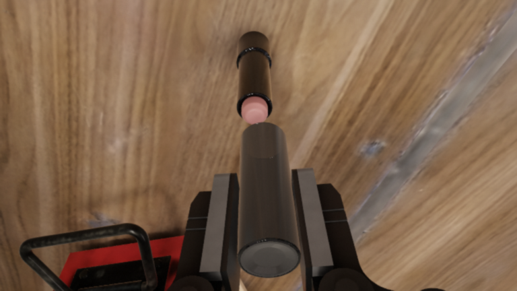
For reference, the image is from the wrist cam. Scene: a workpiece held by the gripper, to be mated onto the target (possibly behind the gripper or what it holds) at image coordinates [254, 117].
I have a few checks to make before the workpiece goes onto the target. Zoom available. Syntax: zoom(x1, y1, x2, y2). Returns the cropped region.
zoom(170, 90, 310, 230)
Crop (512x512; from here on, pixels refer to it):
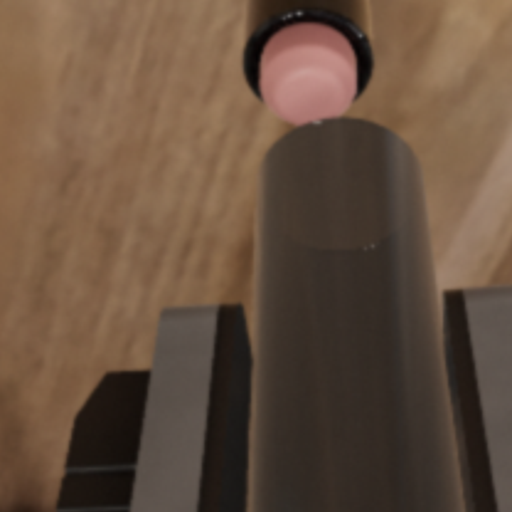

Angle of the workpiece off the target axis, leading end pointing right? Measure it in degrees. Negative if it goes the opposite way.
0

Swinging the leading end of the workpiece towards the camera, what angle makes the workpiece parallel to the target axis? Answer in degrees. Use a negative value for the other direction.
4

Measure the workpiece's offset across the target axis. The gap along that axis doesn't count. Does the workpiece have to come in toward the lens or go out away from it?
in

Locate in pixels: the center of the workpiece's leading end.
[339, 187]

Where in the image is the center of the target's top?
[308, 99]

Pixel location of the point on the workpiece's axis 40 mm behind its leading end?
[353, 462]

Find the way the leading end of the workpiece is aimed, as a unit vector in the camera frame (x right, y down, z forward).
[-0.02, -0.60, 0.80]

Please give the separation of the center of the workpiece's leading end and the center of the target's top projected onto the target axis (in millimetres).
13.5 mm

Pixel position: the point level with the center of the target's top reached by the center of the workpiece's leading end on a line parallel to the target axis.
[336, 113]

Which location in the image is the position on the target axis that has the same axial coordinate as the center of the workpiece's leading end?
[309, 173]

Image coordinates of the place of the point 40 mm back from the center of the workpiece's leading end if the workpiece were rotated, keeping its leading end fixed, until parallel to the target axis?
[351, 481]
